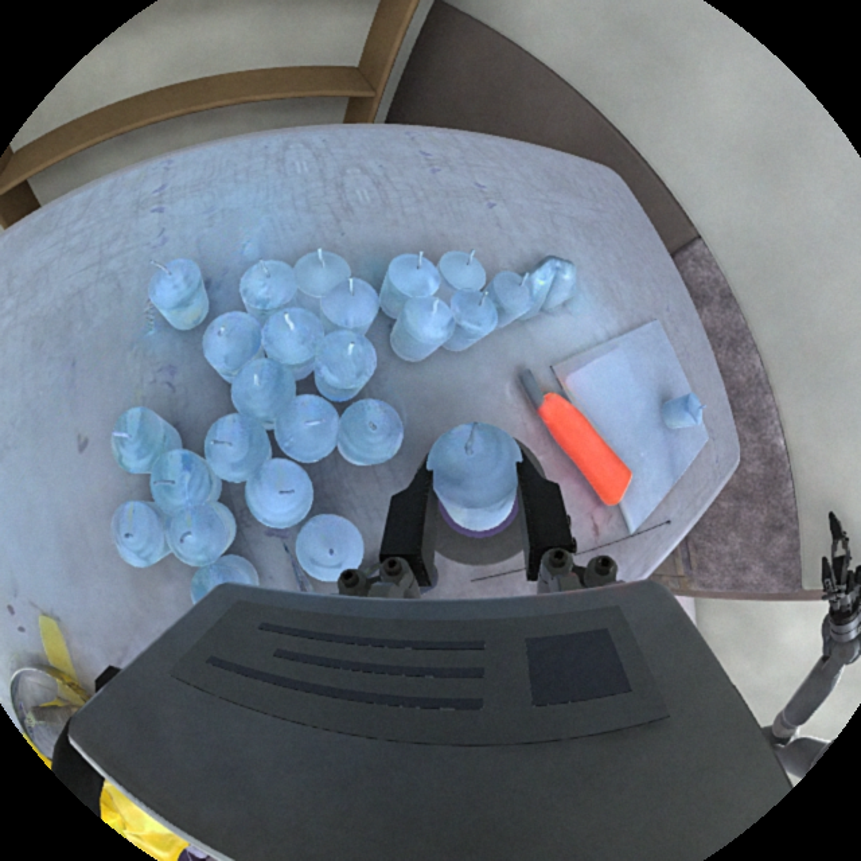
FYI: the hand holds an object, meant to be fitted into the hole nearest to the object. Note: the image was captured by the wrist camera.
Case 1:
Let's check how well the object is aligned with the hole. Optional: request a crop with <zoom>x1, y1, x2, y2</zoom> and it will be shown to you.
<zoom>410, 420, 580, 590</zoom>
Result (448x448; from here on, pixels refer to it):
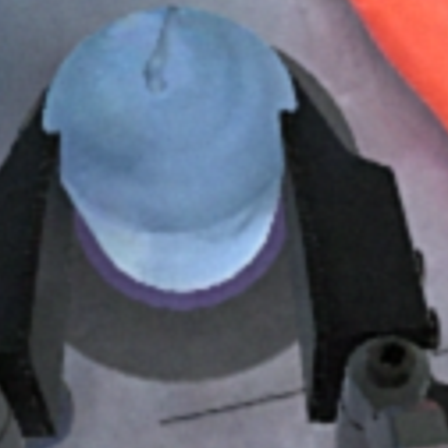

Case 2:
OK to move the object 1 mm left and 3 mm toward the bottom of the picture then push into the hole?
No. That move goes the wrong way. Swing the object's rear end 14° toward the bottom of the picture, pivoting on its leading end. Shift the object 1 mm left and 3 mm toward the top of the picture. Then guide it straight in.
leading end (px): (183, 209)
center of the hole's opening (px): (181, 199)
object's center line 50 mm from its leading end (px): (163, 79)
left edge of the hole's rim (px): (89, 202)
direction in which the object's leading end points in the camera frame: [0.18, 0.54, 0.83]
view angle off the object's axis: 21°

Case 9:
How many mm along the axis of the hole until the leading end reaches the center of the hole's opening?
Can't tell exactly from nearly end-on: about 2 to 21 mm. A side view would settle it.
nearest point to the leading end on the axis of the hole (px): (180, 195)
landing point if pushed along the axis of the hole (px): (184, 212)
